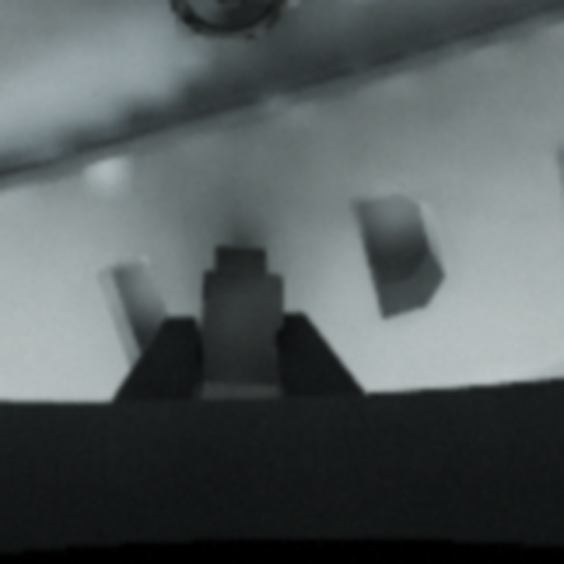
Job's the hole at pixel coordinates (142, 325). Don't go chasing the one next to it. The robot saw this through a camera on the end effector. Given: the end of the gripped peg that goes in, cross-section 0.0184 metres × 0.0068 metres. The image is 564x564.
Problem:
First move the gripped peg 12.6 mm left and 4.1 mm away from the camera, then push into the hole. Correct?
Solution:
No. Swing the gripped peg's tail end 7° toward the camera, pivoting on its leading end. Roll it 21° counterclockwise, as seen from its tail end. Then make that move, and slide it straight in.
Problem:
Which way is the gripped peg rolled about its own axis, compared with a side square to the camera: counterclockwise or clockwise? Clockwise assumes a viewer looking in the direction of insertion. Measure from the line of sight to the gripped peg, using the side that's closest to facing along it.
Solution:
Clockwise
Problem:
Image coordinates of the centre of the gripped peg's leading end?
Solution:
[234, 305]
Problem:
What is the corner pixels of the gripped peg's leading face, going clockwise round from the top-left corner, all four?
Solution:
[215, 245], [265, 248], [252, 362], [204, 359]
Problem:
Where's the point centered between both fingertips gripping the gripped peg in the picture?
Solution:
[227, 345]
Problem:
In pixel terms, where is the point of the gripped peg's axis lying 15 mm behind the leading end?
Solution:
[237, 367]
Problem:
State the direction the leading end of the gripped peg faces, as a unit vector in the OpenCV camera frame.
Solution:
[0.05, -0.30, 0.95]
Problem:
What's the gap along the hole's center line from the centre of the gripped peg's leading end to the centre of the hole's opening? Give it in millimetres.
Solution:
1.5 mm
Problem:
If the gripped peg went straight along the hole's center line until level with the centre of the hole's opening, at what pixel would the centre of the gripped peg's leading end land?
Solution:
[234, 301]
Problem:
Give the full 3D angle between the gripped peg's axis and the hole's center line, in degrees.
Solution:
7°
